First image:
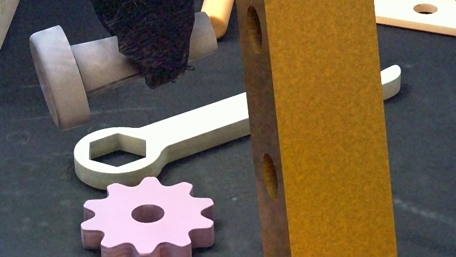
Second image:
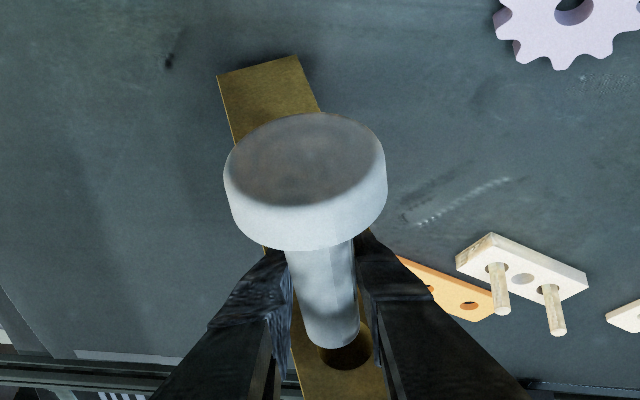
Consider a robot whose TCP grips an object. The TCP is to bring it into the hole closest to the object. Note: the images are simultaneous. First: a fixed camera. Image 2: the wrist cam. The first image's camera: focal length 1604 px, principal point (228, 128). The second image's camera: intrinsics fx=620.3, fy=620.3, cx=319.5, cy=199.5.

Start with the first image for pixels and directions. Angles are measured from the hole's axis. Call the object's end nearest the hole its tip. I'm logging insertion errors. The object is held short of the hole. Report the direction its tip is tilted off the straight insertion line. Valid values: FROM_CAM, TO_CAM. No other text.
TO_CAM
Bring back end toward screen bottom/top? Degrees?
Toward screen top, 8.3°
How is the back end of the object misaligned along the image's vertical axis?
Tilted down
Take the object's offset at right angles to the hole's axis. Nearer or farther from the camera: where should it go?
farther
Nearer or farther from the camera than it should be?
nearer
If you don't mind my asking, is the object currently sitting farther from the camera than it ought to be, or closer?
closer
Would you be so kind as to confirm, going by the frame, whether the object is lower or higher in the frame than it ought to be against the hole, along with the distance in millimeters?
Higher, 1.5 mm
